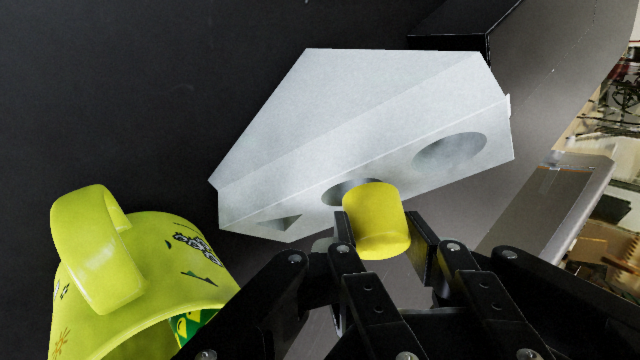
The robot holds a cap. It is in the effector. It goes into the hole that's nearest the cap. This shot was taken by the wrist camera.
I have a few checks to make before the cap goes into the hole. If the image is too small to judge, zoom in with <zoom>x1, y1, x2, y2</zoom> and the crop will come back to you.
<zoom>280, 110, 450, 280</zoom>
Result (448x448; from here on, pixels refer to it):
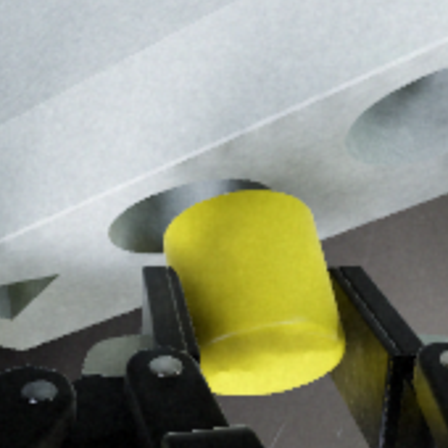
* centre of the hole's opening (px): (191, 219)
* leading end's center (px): (237, 233)
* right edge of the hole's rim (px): (276, 198)
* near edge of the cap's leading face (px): (229, 191)
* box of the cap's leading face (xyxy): [163, 189, 313, 272]
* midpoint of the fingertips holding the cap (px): (247, 306)
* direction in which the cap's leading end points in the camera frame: [-0.07, -0.80, 0.60]
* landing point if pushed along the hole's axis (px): (233, 216)
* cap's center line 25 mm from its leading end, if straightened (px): (269, 350)
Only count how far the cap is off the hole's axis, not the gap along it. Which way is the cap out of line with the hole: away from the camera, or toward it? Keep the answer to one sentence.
It is out of line away from the camera.
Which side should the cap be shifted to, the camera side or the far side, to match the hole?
The camera side, 3.9 mm.
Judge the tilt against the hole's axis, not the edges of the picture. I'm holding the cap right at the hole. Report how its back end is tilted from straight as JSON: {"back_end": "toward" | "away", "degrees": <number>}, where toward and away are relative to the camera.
{"back_end": "toward", "degrees": 11}
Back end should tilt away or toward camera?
away
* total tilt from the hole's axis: 12°
